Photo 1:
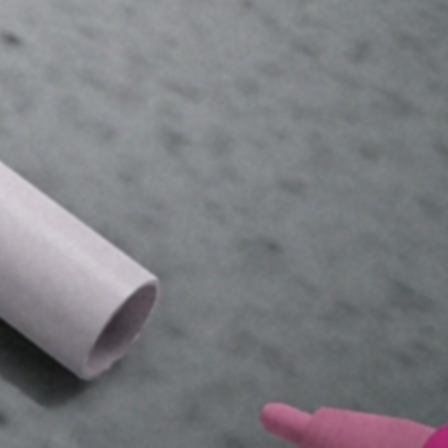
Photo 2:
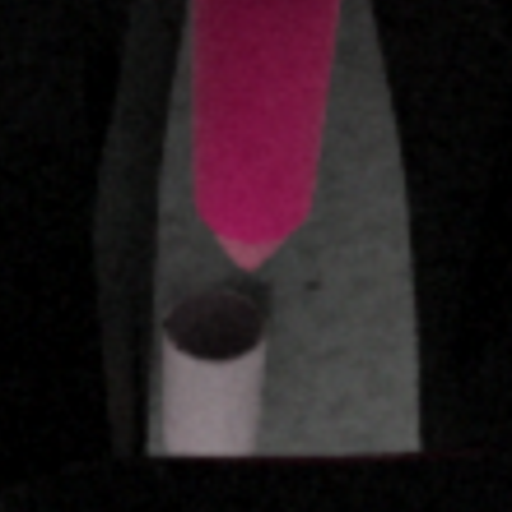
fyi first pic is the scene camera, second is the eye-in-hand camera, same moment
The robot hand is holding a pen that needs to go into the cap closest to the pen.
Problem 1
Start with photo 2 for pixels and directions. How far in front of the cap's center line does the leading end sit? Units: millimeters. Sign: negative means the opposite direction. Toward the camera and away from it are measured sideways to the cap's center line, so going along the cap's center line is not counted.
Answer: +5.0

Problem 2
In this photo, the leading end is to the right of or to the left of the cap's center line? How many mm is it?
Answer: 4.4 mm right

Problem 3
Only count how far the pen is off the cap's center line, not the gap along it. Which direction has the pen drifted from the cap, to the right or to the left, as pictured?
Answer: It has drifted to the right.

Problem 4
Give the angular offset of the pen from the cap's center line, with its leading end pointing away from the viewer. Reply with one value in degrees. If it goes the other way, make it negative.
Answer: +15

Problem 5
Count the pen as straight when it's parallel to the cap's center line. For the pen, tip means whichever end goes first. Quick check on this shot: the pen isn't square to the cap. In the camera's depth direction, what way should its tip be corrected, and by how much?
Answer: Toward the camera, 15°
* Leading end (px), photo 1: (264, 413)
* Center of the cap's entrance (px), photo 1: (121, 329)
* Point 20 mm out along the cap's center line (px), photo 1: (242, 421)
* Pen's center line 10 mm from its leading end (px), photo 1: (334, 443)
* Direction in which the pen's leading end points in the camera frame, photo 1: [-0.83, -0.32, 0.44]
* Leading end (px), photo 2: (248, 262)
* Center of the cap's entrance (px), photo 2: (215, 325)
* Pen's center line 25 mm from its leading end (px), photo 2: (253, 186)
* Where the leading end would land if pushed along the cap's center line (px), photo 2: (242, 350)
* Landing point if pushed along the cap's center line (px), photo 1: (121, 306)

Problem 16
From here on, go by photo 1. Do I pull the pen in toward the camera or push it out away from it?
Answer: Push it out away from the camera, 6.2 mm.
